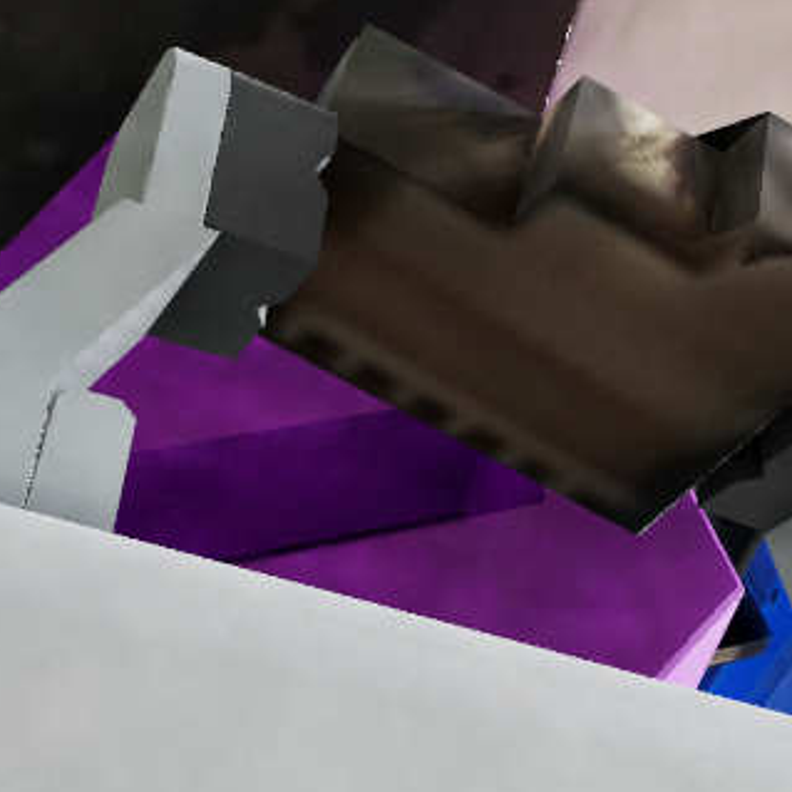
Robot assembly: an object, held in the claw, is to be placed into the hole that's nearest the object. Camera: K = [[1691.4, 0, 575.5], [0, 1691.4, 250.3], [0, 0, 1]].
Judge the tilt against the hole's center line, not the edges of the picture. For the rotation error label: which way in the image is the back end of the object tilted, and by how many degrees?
Right, 19°
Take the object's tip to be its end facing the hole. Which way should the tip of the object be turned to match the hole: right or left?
Right
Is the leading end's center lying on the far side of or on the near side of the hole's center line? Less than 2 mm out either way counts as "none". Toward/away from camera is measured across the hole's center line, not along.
Near side
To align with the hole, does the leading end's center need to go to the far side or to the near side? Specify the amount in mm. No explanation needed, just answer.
6.3 mm to the far side
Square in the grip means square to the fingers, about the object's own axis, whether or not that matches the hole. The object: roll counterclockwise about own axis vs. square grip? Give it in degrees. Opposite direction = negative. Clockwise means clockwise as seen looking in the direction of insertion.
-13
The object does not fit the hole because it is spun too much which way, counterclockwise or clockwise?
clockwise
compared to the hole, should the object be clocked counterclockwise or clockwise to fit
counterclockwise
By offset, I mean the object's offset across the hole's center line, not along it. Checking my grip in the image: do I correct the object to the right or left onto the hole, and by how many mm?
Left, 10.4 mm
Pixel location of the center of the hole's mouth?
[318, 482]
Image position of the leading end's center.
[443, 372]
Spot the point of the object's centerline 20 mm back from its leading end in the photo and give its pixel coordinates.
[546, 251]
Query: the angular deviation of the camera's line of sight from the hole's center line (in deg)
38
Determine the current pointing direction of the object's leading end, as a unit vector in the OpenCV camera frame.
[-0.52, 0.60, 0.61]
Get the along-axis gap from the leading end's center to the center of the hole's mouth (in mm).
29.1
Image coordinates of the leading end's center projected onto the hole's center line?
[351, 306]
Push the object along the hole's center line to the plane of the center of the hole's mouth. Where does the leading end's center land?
[401, 545]
